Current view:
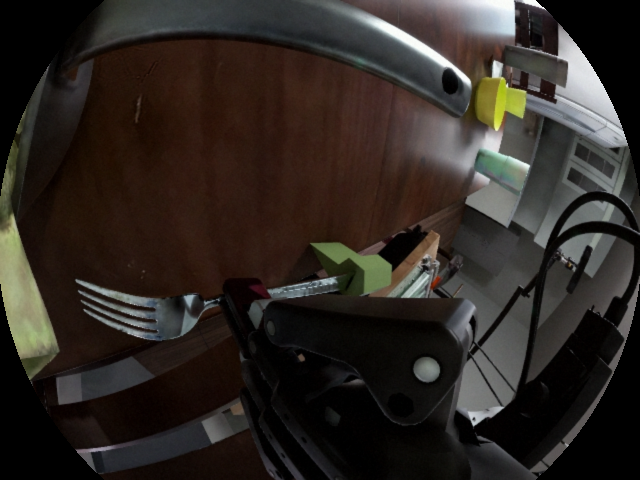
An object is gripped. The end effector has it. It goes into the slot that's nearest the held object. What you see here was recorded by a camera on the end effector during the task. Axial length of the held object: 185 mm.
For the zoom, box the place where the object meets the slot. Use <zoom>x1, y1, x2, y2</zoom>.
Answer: <zoom>270, 220, 380, 330</zoom>
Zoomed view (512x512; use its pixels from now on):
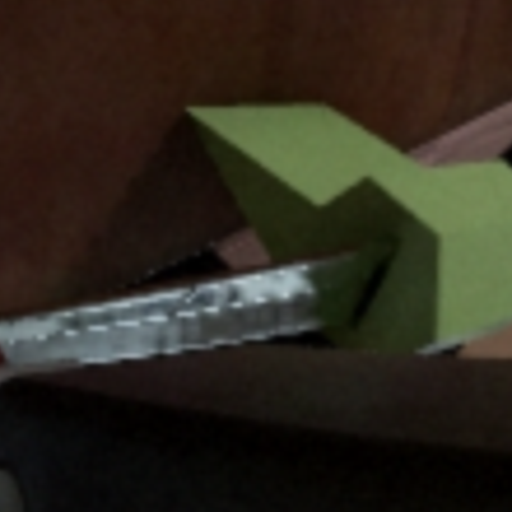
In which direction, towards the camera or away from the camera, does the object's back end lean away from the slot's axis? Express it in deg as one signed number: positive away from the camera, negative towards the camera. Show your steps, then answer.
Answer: If it were straight, the object would be seen about 41° from end-on
It's seen about 36° from end-on
Its back end leans 41 - 36 = 5° towards the camera, so its leading end points away from the camera
=> -5
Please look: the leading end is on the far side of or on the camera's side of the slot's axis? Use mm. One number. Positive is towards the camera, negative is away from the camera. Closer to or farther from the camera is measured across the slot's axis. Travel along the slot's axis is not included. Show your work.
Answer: Leading end at (368, 278), slot at (366, 276)
Gap along the axis ≈ 1.2 mm
Pushed straight in, it lands at (372, 277)
Its miss has a component of 6.3 px towards the camera
Scale that way ≈ 4.15 px/mm
Offset = 6.3 / 4.15 = 1.5 mm
=> 1.5
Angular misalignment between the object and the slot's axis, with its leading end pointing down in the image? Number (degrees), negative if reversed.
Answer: 0
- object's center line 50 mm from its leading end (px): (171, 317)
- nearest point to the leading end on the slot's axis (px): (361, 277)
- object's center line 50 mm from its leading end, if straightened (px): (152, 321)
